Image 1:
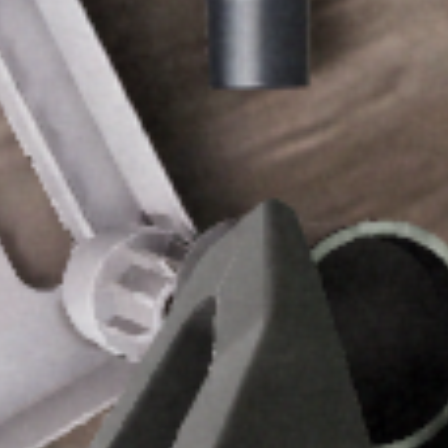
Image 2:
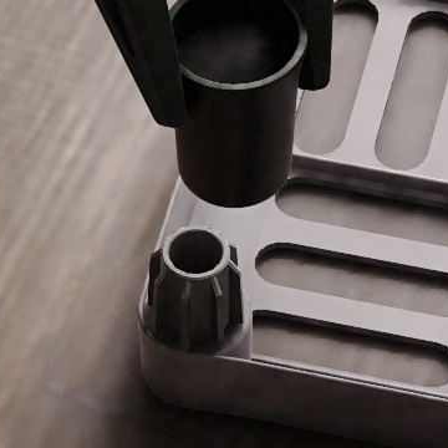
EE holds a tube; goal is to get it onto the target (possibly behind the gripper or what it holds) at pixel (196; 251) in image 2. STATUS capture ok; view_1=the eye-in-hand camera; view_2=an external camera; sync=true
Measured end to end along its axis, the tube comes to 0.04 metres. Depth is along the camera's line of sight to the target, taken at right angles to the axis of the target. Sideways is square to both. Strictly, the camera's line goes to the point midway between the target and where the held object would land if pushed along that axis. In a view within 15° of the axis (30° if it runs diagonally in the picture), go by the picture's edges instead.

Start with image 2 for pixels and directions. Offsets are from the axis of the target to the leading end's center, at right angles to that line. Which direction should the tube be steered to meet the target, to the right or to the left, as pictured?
It should be steered to the left.
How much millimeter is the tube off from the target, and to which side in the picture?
7.7 mm to the right
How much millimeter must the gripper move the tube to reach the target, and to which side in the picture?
7.7 mm to the left
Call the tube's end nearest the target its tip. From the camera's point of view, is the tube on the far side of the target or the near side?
The near side
